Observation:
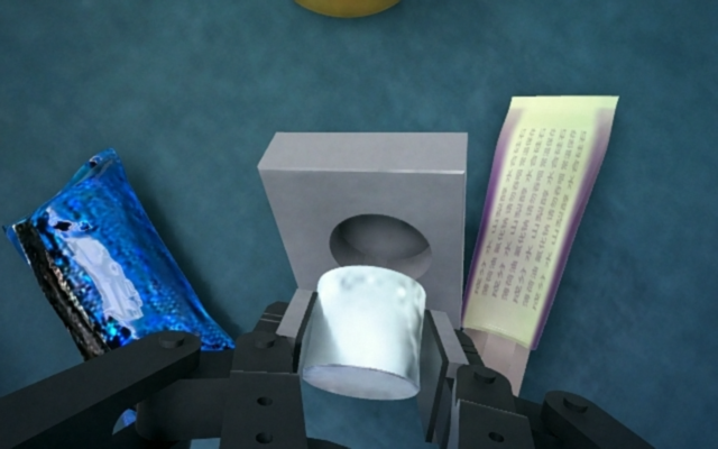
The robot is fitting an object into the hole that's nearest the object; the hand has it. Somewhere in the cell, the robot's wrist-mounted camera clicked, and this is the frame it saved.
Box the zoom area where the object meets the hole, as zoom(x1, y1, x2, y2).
zoom(250, 159, 540, 449)
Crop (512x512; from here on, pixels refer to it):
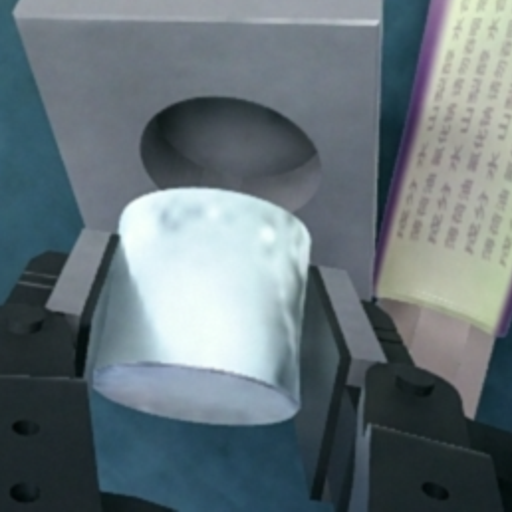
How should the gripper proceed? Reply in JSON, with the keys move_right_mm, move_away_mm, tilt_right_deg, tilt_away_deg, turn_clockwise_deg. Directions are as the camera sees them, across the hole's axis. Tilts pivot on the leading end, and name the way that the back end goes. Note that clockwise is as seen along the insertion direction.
{"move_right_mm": -0.2, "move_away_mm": 0.4, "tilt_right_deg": -5, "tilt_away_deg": -12, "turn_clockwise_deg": 0}
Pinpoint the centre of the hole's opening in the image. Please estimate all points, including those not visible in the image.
(229, 163)
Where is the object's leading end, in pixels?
(214, 231)
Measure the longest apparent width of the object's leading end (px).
191
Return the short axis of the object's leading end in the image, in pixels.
81
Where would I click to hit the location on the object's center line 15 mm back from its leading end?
(204, 311)
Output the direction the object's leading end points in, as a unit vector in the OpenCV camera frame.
[0.13, -0.84, 0.53]
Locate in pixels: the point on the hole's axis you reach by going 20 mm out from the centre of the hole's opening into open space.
(210, 245)
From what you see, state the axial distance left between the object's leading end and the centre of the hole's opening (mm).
17.1
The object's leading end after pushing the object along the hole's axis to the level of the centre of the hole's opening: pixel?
(230, 162)
